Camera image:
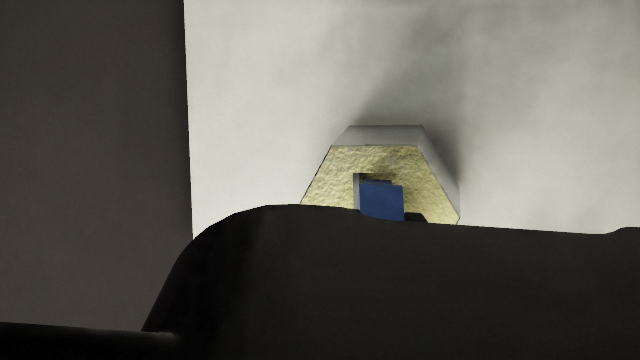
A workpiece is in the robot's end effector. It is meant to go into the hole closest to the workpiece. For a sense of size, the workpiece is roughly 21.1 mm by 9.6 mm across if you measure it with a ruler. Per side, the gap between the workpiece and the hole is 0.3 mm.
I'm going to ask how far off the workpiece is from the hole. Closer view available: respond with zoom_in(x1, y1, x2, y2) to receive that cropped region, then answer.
zoom_in(330, 120, 510, 300)
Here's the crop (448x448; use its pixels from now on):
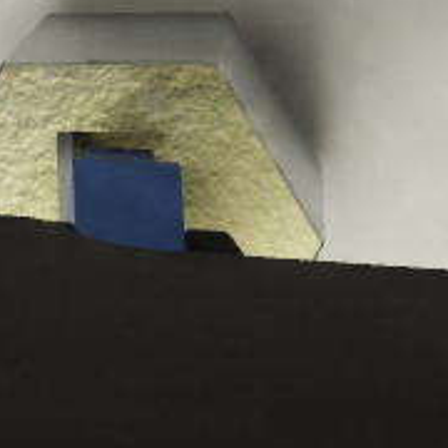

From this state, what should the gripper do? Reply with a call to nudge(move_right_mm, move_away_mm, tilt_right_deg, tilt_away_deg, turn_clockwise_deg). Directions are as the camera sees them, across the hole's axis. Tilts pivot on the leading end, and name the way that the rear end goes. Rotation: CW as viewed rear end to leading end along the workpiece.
nudge(0.1, 0.6, -9, 1, -5)
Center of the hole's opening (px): [111, 241]
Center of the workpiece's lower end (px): [111, 240]
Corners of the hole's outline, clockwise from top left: [56, 131], [163, 131], [166, 350], [61, 348]
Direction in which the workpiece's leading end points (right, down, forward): [0.02, -0.25, 0.97]
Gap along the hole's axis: 2 mm
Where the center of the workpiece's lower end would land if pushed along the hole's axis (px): [112, 236]
